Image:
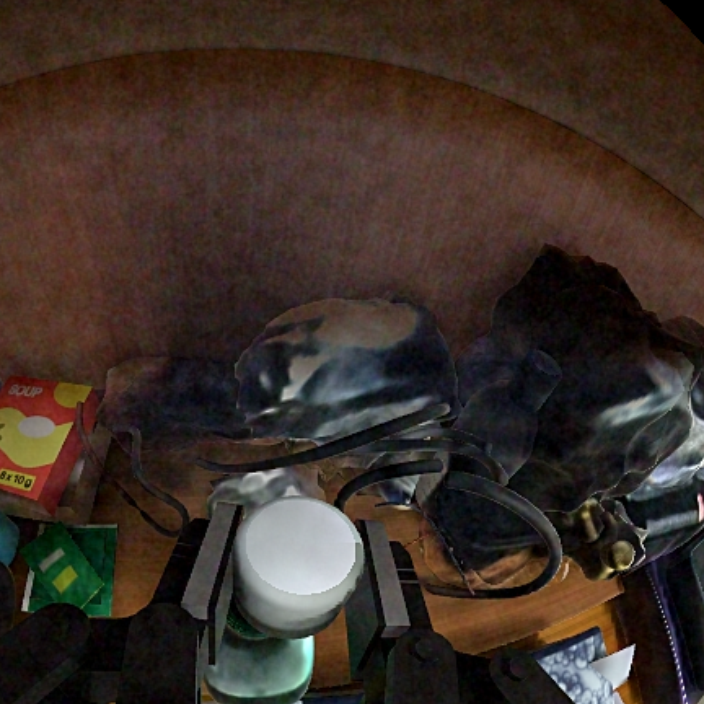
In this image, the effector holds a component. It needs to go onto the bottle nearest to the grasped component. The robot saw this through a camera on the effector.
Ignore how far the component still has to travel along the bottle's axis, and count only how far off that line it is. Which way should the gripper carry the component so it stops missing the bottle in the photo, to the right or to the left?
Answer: It should carry it to the left.
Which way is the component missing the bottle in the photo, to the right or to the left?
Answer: It's missing it to the right.
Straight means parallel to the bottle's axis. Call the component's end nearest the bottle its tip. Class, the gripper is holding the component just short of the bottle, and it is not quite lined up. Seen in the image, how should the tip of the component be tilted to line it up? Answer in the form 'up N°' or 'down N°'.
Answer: up 10°
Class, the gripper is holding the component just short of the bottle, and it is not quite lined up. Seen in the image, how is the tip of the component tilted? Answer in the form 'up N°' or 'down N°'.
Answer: down 10°
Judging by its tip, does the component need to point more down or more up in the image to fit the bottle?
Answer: up
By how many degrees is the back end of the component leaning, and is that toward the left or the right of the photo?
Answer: 2°, toward the right.
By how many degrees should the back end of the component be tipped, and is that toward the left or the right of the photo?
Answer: 2°, toward the left.
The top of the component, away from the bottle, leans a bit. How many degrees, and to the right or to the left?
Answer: 2° to the right
